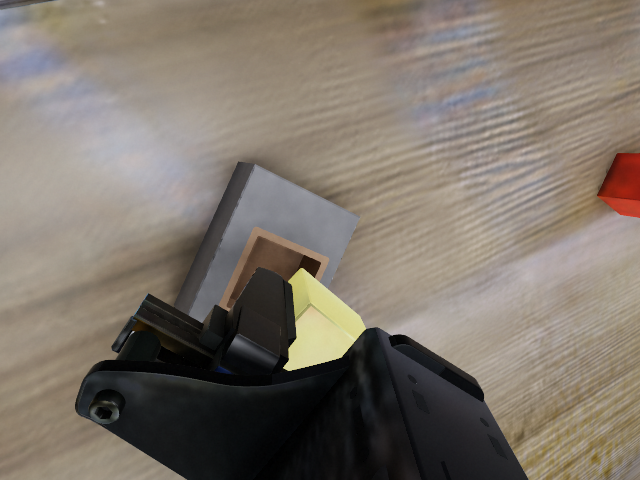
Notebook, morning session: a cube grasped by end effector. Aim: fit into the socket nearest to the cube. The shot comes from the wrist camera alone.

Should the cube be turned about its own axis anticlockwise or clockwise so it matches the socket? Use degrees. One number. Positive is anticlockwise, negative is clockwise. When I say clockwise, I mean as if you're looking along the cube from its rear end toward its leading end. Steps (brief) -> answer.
Across its leading end, its midline runs from (276,350) to (331,292)
Matched to the socket, that would run from (285,355) to (323,286)
So it's rolled about 15° clockwise
Answer: 15
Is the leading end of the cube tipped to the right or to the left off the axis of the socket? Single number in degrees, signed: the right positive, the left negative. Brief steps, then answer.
Leading end at (303,321)
20 mm back along its center line: (309,349)
If it were straight, that would be at (328,343)
The difference has a component of 17.9 px to the left
At about 3.01 px/mm, that's 17.9 / 3.01 = 5.9 mm
Its rear end leans asin(5.9 / 20) = 17° that way, so its leading end points to the right
Answer: 17
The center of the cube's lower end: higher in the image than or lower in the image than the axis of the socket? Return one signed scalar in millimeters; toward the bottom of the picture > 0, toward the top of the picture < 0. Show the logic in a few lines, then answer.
Leading end at (303,321), socket at (275,283)
Gap along the axis ≈ 27.4 mm
Pushed straight in, it lands at (278,298)
Its miss has a component of 14.6 px toward the bottom of the picture
Scale that way ≈ 2.4 px/mm
Offset = 14.6 / 2.4 = 6.1 mm
Answer: 6.1
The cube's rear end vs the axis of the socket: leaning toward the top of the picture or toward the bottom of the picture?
Down
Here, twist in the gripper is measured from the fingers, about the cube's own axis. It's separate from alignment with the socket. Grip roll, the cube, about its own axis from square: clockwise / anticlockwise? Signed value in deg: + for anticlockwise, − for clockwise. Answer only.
-8
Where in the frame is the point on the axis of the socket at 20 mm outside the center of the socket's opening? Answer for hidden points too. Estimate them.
(293,298)
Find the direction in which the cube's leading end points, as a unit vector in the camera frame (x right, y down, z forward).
[-0.12, -0.26, 0.96]
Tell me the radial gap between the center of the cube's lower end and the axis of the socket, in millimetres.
6.2 mm
